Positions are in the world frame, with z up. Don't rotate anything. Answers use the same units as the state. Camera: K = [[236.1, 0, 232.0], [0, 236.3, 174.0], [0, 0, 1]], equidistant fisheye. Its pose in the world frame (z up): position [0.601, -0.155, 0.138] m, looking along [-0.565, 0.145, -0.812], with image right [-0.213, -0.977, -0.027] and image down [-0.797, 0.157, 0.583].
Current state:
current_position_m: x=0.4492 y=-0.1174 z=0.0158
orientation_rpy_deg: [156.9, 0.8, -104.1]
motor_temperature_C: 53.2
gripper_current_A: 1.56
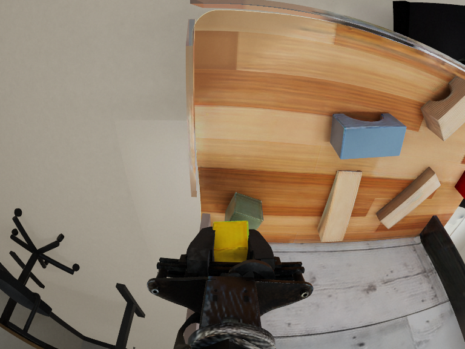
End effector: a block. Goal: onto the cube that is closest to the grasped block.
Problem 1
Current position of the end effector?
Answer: x=0.4492 y=-0.1174 z=0.0158

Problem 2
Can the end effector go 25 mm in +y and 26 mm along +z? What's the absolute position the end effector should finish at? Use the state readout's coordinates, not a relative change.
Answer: x=0.4492 y=-0.0924 z=0.0418
